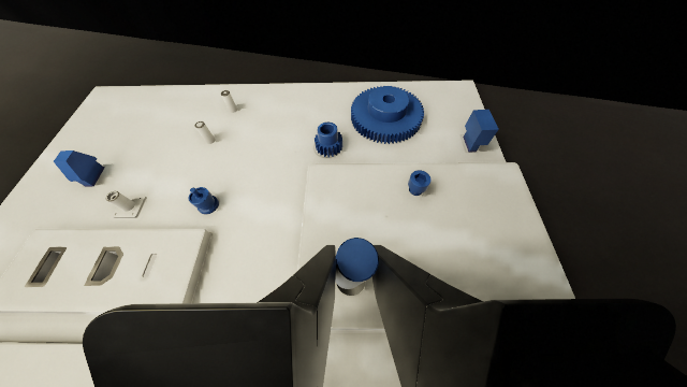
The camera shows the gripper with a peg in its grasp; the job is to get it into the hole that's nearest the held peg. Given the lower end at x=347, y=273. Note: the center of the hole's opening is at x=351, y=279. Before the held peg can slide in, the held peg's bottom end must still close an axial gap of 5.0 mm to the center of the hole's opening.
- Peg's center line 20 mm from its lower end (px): x=350, y=268
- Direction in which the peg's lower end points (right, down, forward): [-0.06, 0.40, 0.91]
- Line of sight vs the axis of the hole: 12 deg
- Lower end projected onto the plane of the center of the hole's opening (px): x=347, y=275

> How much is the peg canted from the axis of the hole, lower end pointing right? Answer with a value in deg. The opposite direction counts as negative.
-5

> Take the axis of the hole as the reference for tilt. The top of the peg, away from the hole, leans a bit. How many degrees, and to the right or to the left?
5° to the right

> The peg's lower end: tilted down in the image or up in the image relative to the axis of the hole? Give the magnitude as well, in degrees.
7 deg up

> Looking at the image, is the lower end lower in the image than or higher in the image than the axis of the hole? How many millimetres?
2.1 mm higher

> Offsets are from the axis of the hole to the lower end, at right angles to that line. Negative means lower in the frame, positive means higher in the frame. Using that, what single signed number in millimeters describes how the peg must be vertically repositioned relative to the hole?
-2.1 mm
